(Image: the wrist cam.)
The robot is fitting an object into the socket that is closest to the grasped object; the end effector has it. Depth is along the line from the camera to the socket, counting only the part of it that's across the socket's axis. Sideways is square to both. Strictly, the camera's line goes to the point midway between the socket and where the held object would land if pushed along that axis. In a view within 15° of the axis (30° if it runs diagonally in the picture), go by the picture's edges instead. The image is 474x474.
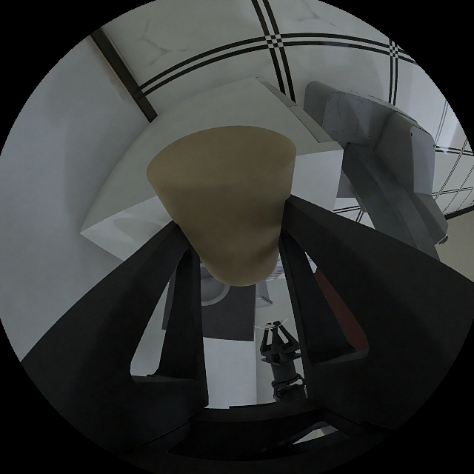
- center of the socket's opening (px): [202, 283]
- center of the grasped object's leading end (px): [241, 259]
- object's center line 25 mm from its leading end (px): [237, 237]
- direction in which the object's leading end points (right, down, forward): [0.11, 0.53, 0.84]
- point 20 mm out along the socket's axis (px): [196, 277]
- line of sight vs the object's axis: 25 degrees
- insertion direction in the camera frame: [0.09, 0.51, 0.85]
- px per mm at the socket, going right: 1.0
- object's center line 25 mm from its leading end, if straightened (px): [238, 238]
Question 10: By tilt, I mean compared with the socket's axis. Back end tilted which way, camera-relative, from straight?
Away from the camera.
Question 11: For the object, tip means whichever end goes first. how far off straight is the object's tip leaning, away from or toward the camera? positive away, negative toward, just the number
-2°
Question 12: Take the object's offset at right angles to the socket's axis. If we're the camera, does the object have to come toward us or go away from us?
away from us
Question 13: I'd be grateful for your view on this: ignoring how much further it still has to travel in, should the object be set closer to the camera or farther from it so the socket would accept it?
farther
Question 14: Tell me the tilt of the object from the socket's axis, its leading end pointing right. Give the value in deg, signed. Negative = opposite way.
0
